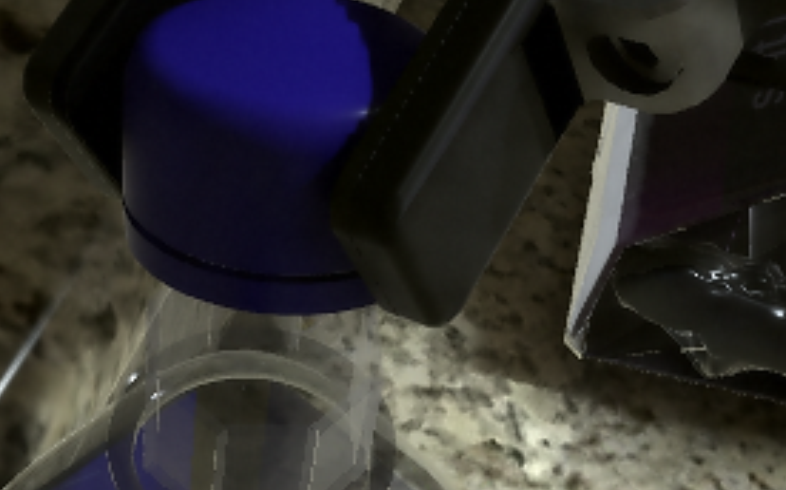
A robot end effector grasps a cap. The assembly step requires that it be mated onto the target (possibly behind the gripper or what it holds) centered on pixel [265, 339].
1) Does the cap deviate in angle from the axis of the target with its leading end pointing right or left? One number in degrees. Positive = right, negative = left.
4
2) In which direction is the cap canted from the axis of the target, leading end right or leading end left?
Right
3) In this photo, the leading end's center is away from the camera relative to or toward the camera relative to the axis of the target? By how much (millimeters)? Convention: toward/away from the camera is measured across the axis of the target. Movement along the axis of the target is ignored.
Away, 2.8 mm
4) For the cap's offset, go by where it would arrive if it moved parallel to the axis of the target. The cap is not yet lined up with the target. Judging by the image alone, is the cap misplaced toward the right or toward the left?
Toward the right
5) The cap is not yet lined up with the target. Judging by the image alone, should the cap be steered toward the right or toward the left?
Toward the left
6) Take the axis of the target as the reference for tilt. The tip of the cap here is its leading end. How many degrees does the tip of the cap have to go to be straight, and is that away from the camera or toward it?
18°, away from the camera
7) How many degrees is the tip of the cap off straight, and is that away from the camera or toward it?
18°, toward the camera
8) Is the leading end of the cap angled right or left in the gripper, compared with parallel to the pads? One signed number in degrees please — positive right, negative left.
0
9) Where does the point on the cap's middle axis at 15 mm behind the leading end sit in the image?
x=291, y=90
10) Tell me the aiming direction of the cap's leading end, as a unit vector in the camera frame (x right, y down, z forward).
[-0.11, 0.83, 0.54]
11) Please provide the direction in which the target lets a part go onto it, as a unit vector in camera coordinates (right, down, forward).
[-0.18, 0.62, 0.77]
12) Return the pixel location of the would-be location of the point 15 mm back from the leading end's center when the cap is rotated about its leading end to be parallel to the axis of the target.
x=298, y=120
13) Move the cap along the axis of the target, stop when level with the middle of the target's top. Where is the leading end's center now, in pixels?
x=275, y=319
